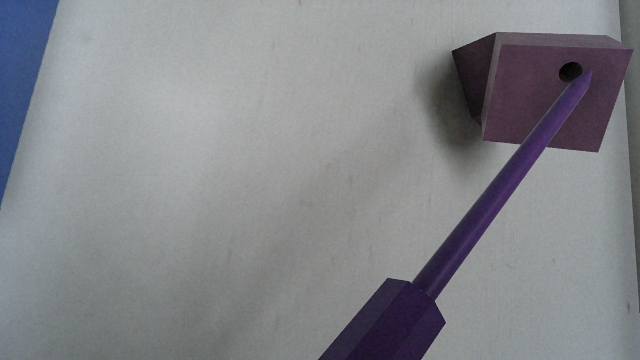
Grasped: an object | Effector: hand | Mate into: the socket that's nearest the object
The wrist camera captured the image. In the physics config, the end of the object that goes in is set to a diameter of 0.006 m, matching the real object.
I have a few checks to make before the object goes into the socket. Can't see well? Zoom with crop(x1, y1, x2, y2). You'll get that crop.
crop(490, 0, 640, 150)
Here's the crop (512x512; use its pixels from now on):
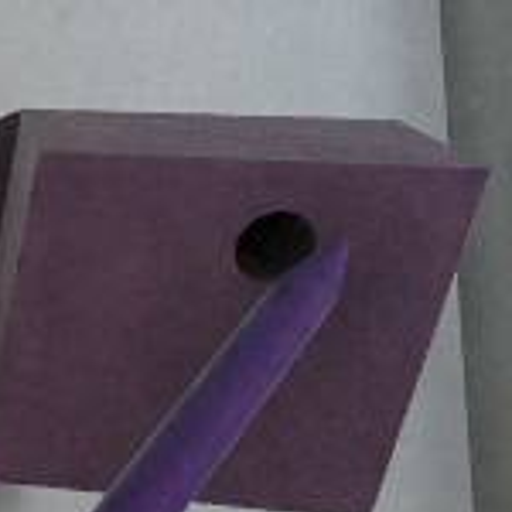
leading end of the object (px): (341, 244)
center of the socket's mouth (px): (274, 246)
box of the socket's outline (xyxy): [234, 211, 316, 281]
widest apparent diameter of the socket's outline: 85 px
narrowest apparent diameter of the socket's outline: 67 px
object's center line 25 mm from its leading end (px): (264, 345)
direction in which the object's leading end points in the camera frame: [0.66, -0.54, 0.52]
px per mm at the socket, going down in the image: 9.0
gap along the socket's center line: 0.012 m
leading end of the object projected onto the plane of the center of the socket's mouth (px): (314, 221)
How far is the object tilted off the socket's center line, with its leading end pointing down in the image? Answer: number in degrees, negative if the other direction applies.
-13
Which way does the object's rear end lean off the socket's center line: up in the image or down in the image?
down
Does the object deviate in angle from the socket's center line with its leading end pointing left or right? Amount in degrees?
23° right
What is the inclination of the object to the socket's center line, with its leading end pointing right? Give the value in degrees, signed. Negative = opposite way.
23
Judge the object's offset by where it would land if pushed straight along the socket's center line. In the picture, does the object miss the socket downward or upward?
It misses upward in the picture.
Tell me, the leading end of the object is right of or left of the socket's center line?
right
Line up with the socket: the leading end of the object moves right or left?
left
